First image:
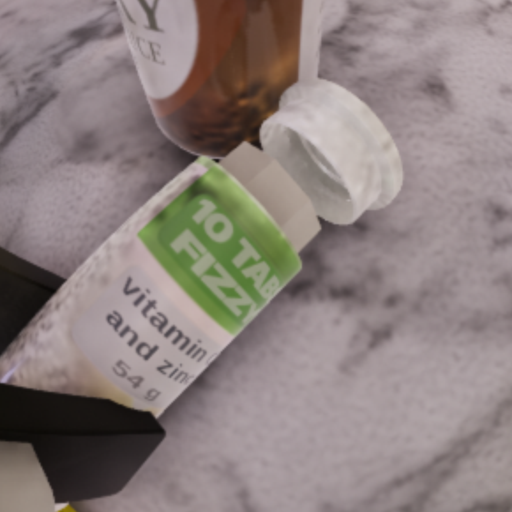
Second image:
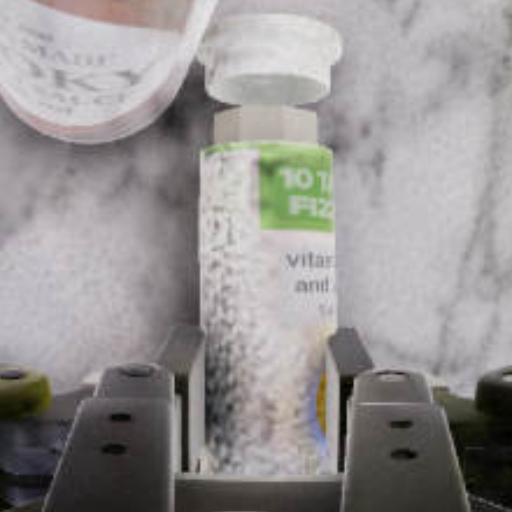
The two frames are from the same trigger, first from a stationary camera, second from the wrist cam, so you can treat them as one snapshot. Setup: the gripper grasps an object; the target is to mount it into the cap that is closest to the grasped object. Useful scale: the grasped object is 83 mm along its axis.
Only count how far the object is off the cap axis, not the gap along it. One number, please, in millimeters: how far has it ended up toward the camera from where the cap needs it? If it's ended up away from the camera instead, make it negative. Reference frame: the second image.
+3 mm
